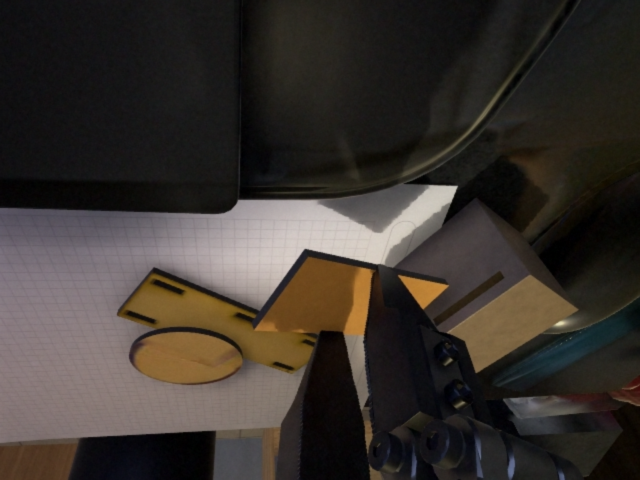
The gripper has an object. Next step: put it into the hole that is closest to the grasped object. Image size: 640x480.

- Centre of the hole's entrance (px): (466, 299)
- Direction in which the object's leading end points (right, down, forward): [0.78, 0.18, 0.60]
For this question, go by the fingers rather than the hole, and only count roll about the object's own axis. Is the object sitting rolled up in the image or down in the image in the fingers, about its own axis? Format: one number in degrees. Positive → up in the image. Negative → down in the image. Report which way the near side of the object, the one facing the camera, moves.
0.5
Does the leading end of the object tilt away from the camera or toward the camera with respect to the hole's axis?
Away
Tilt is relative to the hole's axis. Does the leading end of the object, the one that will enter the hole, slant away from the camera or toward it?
away
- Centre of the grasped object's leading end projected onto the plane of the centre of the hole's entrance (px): (439, 319)
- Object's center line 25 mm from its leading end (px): (371, 302)
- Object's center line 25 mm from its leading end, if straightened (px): (372, 284)
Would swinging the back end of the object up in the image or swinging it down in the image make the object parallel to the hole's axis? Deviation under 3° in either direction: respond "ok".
Up
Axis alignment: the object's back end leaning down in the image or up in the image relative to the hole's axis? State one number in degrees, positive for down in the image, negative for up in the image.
12.3
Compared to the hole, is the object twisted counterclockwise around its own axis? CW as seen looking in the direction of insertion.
Yes
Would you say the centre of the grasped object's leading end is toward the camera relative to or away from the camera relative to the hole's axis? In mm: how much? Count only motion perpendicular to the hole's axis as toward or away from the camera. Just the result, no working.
7 mm away
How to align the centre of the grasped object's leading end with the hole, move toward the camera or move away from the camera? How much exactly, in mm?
7 mm toward
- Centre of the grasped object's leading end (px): (419, 309)
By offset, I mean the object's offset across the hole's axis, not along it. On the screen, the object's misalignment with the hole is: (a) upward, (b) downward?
(b) downward
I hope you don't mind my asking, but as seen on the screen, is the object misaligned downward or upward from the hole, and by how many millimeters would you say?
Downward, 11 mm
